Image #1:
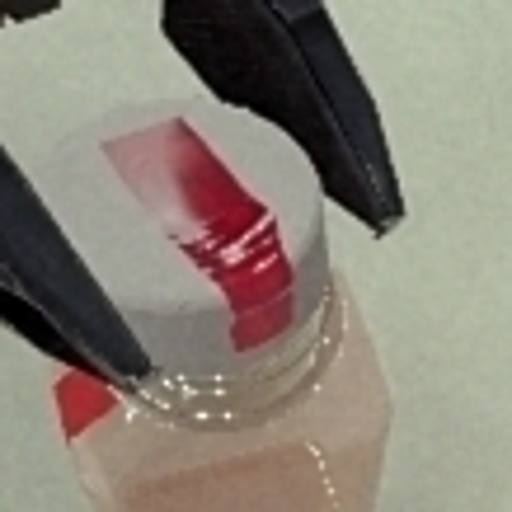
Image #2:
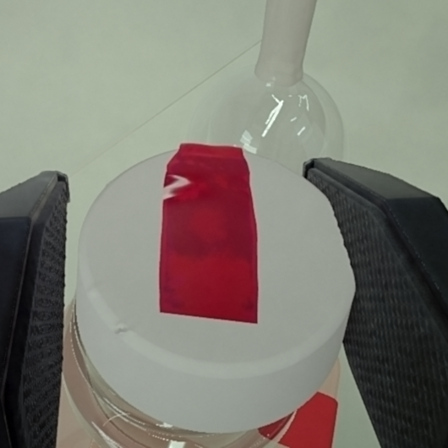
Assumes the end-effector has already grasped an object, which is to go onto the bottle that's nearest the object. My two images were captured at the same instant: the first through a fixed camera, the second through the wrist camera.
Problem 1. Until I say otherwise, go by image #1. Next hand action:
Move the object 3.1 mm right and 1.0 mm away from the camera. Then slide it straight on.
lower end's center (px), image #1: (190, 262)
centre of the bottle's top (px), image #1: (212, 263)
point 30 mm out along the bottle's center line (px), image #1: (195, 109)
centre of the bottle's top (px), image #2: (186, 300)
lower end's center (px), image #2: (208, 297)
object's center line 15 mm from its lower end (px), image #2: (216, 238)
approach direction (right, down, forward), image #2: [0.00, 0.73, 0.68]
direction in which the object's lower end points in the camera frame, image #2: [0.01, 0.72, 0.69]
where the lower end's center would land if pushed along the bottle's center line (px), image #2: (207, 304)
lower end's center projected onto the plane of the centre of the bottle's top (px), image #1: (191, 270)
